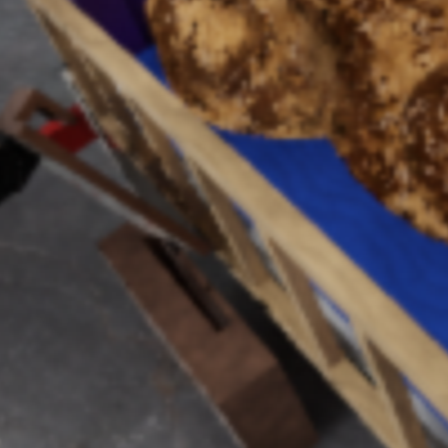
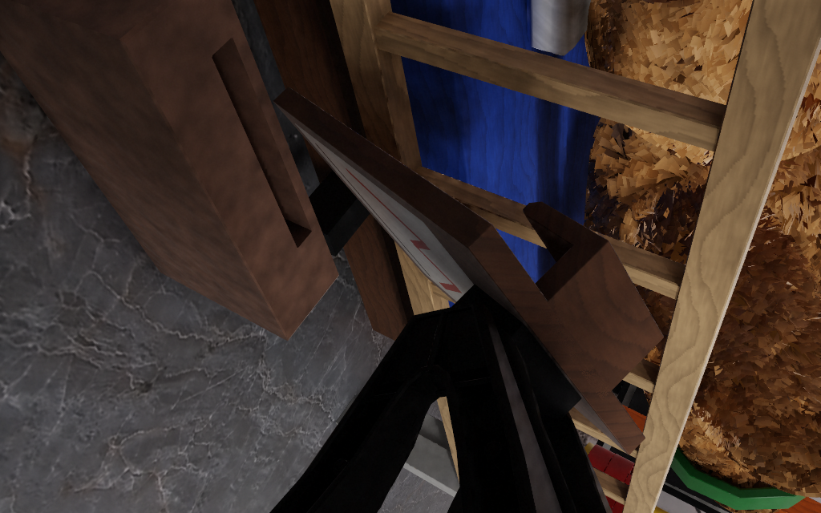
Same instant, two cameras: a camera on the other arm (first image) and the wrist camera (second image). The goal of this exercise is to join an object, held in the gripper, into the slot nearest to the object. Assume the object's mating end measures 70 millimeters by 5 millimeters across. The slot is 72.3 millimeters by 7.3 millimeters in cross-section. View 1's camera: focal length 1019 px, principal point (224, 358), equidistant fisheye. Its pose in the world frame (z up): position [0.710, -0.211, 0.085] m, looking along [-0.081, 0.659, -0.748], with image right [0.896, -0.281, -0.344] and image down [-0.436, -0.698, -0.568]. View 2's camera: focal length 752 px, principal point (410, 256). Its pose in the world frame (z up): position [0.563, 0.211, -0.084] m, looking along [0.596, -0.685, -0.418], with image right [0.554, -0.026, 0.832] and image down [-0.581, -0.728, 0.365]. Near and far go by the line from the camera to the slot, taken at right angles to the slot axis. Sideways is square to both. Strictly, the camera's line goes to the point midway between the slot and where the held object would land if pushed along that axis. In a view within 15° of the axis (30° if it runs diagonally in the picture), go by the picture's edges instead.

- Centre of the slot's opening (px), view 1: (184, 278)
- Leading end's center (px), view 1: (175, 237)
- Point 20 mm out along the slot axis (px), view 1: (166, 247)
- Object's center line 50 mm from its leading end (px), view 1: (73, 171)
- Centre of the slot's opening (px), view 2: (269, 157)
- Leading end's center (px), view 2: (364, 191)
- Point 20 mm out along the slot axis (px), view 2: (329, 181)
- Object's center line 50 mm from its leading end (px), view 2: (469, 276)
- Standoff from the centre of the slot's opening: 26.5 mm
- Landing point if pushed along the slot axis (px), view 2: (285, 159)
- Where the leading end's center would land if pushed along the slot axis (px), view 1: (199, 279)
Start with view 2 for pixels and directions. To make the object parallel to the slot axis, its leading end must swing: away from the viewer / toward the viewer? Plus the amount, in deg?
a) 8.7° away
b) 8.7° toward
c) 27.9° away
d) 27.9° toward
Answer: d
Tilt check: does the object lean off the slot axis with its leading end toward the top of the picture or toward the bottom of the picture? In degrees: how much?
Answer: Up, 9.2°
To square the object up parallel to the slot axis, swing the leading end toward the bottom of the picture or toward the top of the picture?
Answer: Down
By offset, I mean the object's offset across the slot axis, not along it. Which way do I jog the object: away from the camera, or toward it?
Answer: toward
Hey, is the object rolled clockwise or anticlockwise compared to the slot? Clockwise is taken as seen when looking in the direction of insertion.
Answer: Anticlockwise
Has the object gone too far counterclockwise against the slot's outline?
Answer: Yes
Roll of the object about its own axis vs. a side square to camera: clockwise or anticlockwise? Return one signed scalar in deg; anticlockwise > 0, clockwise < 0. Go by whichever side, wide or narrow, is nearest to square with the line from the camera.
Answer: -9.0
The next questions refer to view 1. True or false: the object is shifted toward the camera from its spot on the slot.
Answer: True
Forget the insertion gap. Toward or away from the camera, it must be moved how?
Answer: Away from the camera
